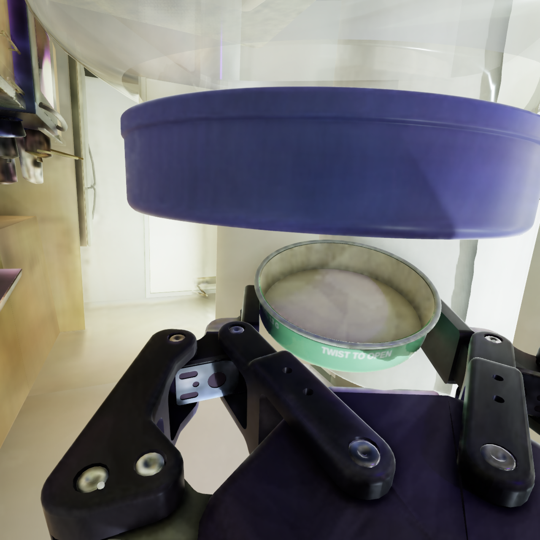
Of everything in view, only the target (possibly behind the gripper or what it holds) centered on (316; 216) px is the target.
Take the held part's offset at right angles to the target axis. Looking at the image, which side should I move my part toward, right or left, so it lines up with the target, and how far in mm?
Left, 12.3 mm
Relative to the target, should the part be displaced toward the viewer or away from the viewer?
Toward the viewer
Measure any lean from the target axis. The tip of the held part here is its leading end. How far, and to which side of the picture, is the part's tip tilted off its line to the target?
3° to the right
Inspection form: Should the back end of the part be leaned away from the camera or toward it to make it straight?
The back end should be leaned 20° toward the camera.
